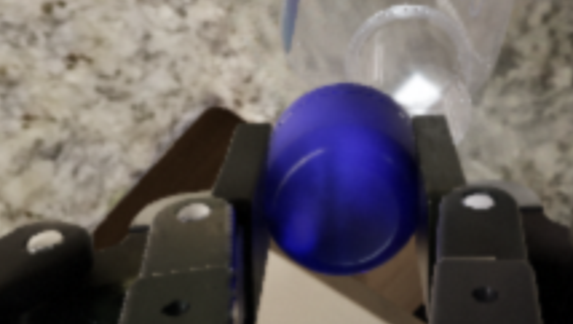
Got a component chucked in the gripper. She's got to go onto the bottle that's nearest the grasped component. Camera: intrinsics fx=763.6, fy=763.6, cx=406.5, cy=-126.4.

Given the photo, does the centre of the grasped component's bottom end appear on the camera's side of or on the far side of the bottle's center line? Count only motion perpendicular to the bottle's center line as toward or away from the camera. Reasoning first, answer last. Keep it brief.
Leading end at (344, 152), bottle at (416, 113)
Gap along the axis ≈ 13.8 mm
Pushed straight on, it lands at (344, 113)
Its miss has a component of 6.0 px towards the camera
Scale that way ≈ 3.93 px/mm
Offset = 6.0 / 3.93 = 1.5 mm
Answer: Camera's side
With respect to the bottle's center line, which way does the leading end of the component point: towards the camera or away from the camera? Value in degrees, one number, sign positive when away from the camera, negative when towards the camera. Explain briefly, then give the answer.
If it were straight, the component would be seen about 36° from end-on
It's seen about 30° from end-on
Its back end leans 36 - 30 = 6° towards the camera, so its leading end points away from the camera
Answer: 6
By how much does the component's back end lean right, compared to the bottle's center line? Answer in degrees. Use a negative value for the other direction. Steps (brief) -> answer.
Leading end at (344, 152)
20 mm back along its center line: (343, 212)
If it were straight, that would be at (343, 222)
The difference has a component of 1.3 px right
At about 5.63 px/mm, that's 1.3 / 5.63 = 0.2 mm
Its back end leans asin(0.2 / 20) = 1° that way, so its leading end points left
Answer: 1
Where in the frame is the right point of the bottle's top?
(472, 109)
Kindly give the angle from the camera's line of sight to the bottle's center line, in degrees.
34°
